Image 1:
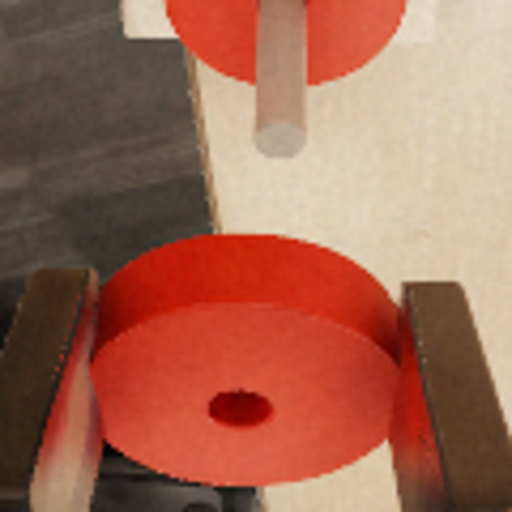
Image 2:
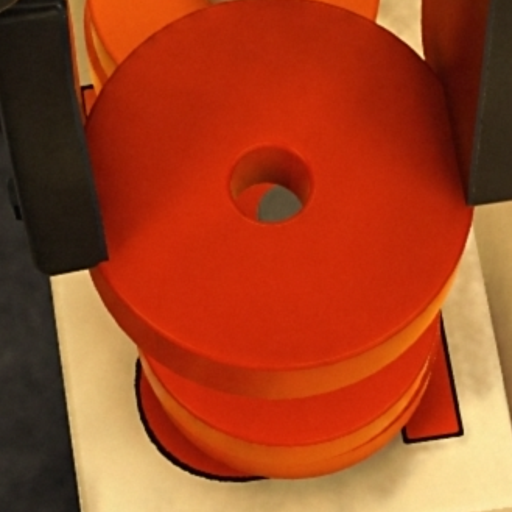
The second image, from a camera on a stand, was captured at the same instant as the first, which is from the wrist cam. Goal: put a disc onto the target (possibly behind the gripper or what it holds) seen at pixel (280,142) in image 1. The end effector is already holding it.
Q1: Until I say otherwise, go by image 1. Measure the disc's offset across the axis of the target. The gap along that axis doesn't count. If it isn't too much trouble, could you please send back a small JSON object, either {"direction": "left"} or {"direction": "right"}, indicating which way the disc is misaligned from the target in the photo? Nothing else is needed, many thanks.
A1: {"direction": "left"}
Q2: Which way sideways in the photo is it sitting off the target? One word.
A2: left
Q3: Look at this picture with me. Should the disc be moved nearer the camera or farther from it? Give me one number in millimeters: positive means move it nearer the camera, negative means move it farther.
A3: +8.3 mm
